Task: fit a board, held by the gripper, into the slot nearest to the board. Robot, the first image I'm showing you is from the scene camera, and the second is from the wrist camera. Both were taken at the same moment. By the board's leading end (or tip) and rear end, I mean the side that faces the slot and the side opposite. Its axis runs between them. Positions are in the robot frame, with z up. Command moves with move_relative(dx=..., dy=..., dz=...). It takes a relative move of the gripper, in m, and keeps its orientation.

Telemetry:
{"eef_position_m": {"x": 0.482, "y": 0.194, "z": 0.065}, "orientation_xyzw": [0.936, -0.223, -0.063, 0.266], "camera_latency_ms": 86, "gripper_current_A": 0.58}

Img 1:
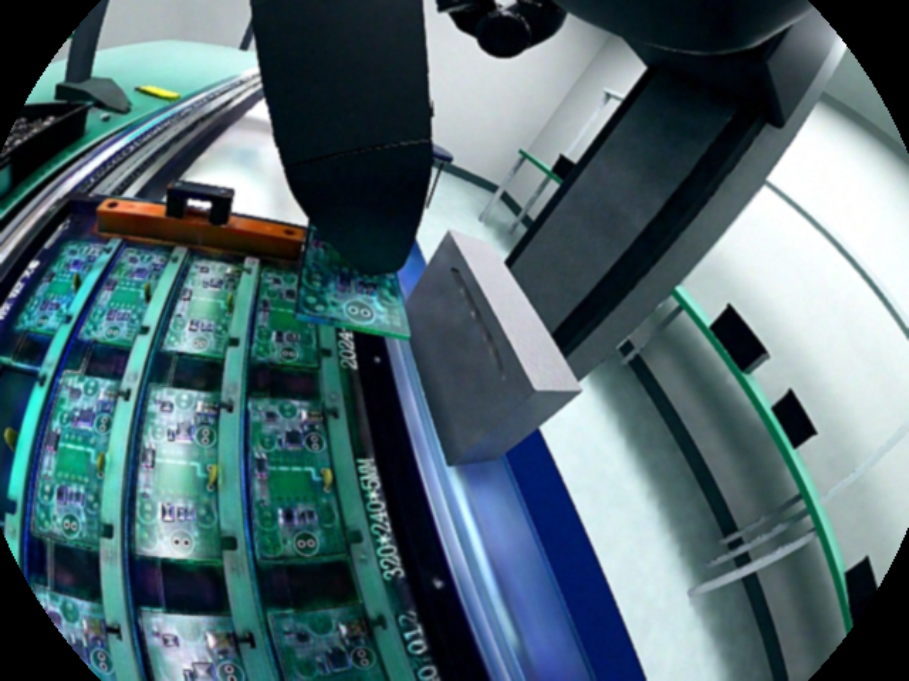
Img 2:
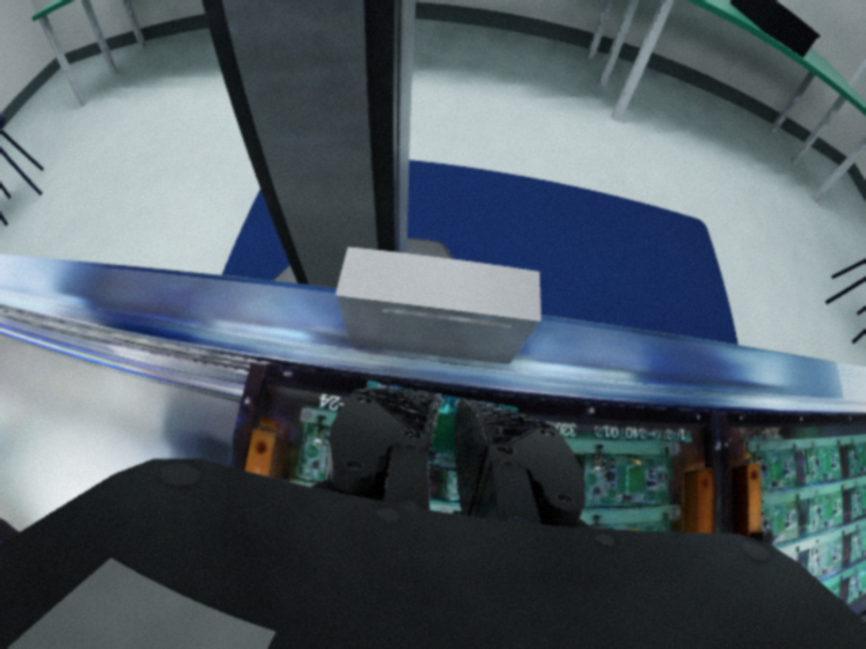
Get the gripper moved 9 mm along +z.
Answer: move_relative(dx=0.000, dy=0.000, dz=0.009)
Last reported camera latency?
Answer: 86 ms
